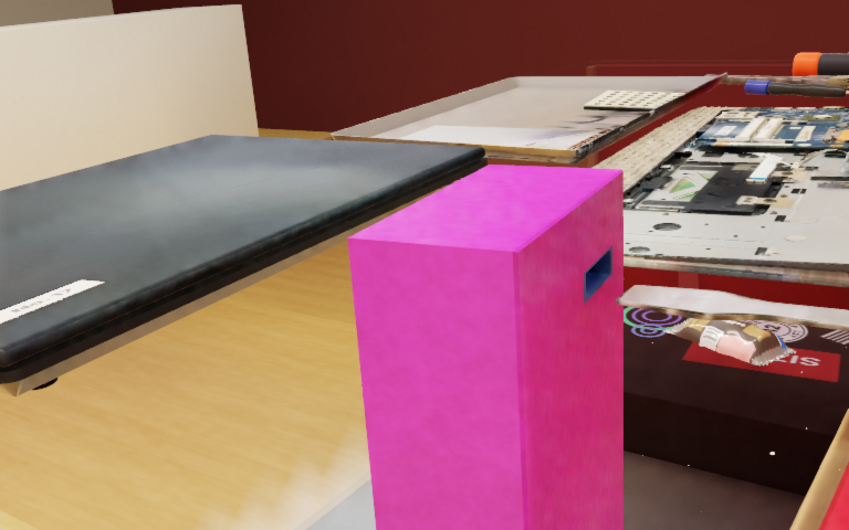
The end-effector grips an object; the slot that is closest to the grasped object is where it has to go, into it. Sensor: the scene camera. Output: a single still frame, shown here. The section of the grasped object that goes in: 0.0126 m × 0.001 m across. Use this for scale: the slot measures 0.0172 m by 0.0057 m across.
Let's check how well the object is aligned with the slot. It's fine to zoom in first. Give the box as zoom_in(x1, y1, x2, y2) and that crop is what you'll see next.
zoom_in(469, 140, 849, 520)
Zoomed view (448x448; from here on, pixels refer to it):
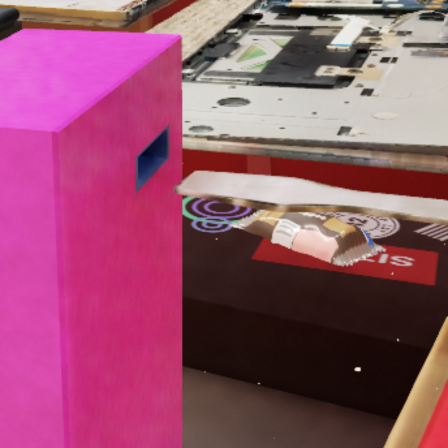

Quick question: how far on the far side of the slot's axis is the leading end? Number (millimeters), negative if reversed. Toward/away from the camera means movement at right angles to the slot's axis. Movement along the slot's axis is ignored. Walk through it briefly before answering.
Leading end at (180, 181), slot at (153, 157)
Gap along the axis ≈ 7.8 mm
Pushed straight in, it lands at (134, 176)
Its miss has a component of 17.4 px toward the camera
Scale that way ≈ 1.72 px/mm
Offset = 17.4 / 1.72 = 10.1 mm
So: -10.1

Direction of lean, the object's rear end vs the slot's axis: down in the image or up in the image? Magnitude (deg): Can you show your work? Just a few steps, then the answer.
Leading end at (180, 181)
30 mm back along its center line: (376, 203)
If it were straight, that would be at (376, 201)
The difference has a component of 2.7 px down in the image
At about 6.64 px/mm, that's 2.7 / 6.64 = 0.4 mm
Its rear end leans asin(0.4 / 30) = 1° that way, so its leading end points up in the image
So: down, 1°

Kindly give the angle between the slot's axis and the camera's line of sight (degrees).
74°

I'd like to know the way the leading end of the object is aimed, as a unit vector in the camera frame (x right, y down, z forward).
[-0.89, -0.10, 0.45]

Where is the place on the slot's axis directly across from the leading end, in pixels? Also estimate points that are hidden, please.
(197, 161)

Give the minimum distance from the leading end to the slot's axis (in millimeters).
10.7 mm
